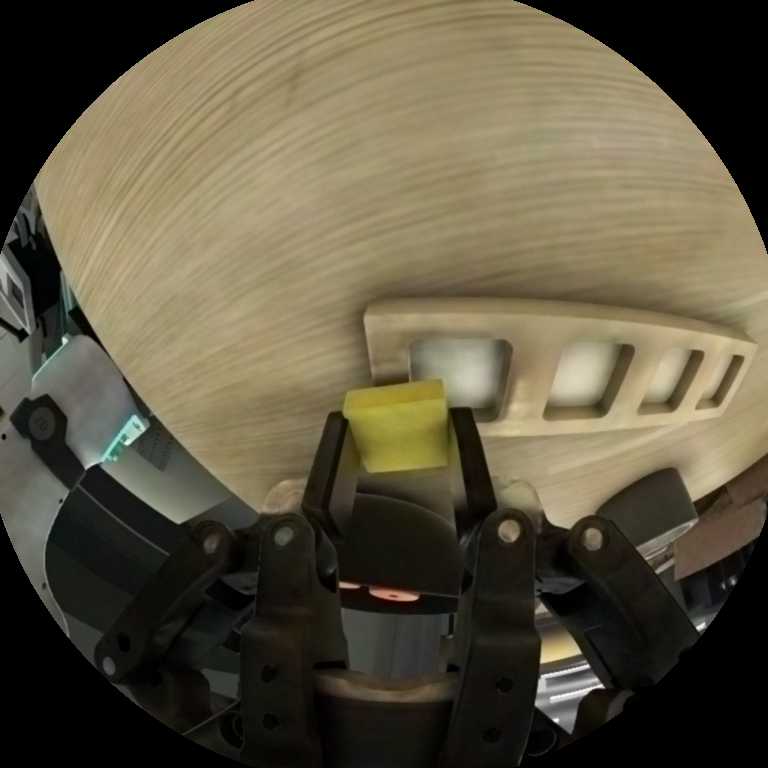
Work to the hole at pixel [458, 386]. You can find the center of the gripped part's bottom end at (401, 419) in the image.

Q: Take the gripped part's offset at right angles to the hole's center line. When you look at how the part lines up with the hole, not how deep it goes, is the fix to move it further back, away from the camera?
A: No

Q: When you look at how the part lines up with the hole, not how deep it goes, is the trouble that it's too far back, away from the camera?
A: Yes

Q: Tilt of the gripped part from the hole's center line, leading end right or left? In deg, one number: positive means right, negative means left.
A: -4

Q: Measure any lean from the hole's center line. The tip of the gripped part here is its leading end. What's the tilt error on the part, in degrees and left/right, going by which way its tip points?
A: 4° left

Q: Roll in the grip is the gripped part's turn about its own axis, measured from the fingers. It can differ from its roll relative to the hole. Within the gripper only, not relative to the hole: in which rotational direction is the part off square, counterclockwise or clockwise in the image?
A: Counterclockwise

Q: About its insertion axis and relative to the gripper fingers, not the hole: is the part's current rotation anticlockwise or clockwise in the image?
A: anticlockwise

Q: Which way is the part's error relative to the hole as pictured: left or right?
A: Left

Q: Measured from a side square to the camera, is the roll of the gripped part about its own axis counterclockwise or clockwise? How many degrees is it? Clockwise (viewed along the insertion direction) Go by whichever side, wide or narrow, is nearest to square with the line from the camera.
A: counterclockwise, 10°

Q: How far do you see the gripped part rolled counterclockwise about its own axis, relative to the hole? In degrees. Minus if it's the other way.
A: 6

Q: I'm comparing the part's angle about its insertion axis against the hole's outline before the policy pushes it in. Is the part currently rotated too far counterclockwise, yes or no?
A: Yes.

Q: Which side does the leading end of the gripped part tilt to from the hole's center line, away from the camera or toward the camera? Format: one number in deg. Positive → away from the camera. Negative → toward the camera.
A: 1

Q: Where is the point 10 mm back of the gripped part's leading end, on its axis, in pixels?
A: (401, 440)

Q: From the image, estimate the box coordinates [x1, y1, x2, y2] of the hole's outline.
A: [406, 339, 515, 423]

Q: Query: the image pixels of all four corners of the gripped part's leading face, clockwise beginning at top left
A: (346, 389), (442, 376), (448, 443), (369, 451)

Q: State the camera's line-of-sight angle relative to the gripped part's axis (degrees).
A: 44°

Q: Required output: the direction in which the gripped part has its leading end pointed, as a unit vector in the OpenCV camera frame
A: [0.05, -0.60, 0.80]

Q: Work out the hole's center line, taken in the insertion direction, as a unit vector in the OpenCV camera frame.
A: [0.12, -0.62, 0.77]

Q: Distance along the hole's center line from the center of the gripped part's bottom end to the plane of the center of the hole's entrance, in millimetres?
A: 6.6 mm

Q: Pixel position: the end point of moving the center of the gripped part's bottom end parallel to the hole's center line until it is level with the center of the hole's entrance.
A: (403, 406)

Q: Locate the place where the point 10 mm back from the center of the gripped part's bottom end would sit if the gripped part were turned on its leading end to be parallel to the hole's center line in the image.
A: (399, 441)

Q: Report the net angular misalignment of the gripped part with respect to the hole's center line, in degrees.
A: 4°
